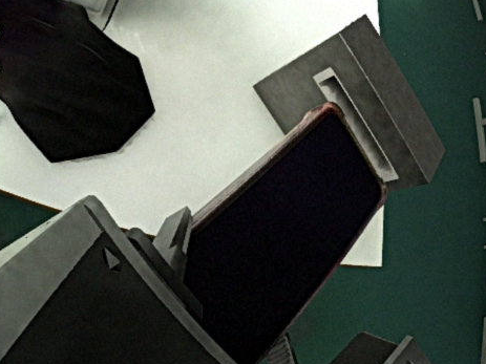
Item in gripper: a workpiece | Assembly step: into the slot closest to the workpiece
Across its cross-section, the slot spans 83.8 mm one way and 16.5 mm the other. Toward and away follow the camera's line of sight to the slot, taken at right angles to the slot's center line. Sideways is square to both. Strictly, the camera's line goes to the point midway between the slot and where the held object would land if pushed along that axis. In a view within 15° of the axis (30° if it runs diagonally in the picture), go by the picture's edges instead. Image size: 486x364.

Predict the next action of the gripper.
Shift the workpiece 8.7 mm left and 2.0 mm closer to the camera. Then push it straight in.
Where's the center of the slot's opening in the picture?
(357, 128)
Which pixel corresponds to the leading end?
(356, 148)
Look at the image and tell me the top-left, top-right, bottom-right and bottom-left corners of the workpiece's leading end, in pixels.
(323, 108), (338, 102), (388, 187), (372, 190)
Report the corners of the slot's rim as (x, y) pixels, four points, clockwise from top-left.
(318, 83), (334, 74), (394, 172), (377, 176)
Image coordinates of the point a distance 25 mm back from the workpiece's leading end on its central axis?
(338, 169)
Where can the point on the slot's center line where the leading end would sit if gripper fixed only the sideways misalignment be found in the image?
(348, 138)
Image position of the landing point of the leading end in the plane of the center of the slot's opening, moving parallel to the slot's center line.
(365, 137)
